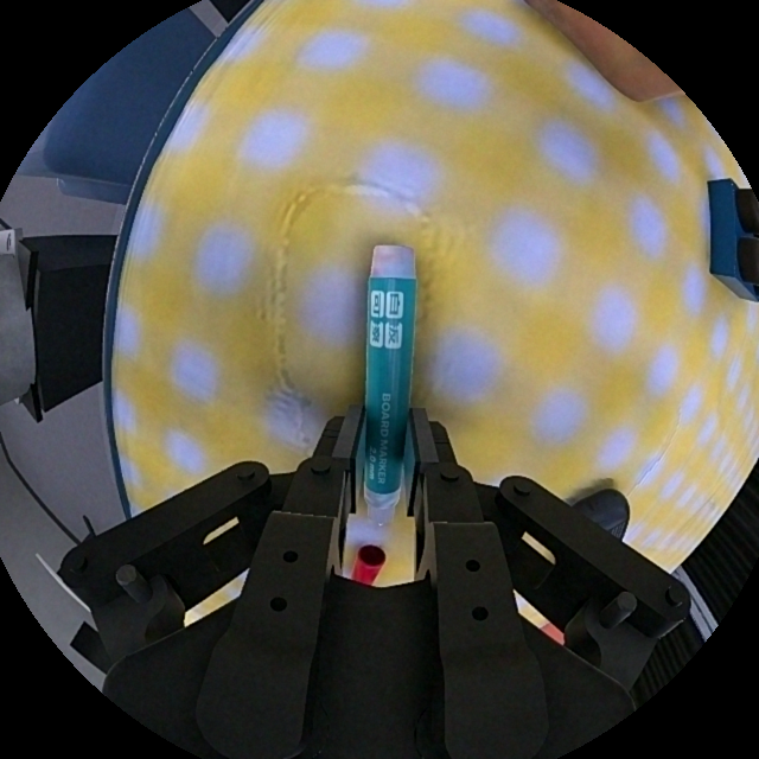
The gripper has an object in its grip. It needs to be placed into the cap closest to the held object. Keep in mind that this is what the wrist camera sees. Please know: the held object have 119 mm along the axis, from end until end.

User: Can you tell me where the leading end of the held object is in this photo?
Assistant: (380, 524)

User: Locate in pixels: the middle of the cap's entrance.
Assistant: (372, 555)

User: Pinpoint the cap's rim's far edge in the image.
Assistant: (375, 546)

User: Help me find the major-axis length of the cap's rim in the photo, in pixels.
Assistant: 24

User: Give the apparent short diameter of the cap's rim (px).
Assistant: 19

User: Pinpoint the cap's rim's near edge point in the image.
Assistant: (368, 564)

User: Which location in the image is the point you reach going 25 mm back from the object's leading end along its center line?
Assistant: (382, 486)

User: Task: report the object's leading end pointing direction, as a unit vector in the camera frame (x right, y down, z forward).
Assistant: [-0.04, 0.94, 0.34]

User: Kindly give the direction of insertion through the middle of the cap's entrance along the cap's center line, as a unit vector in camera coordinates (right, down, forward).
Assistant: [-0.22, 0.91, 0.34]

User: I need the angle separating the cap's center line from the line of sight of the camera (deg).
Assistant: 36.1

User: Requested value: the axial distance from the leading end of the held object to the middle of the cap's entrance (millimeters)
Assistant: 31.6

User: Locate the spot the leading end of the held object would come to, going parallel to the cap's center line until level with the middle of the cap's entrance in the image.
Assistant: (367, 558)

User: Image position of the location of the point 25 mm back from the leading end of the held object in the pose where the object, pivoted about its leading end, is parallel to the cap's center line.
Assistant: (393, 487)

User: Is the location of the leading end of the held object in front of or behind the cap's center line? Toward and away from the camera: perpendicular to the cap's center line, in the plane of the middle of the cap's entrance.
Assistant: in front

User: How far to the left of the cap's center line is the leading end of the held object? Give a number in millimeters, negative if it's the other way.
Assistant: +1.8

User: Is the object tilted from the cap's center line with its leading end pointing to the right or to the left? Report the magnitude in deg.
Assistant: 10.4 degrees right

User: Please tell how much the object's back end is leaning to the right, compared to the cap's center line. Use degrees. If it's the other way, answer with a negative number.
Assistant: -10.4

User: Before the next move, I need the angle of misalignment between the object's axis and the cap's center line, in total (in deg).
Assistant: 10.7
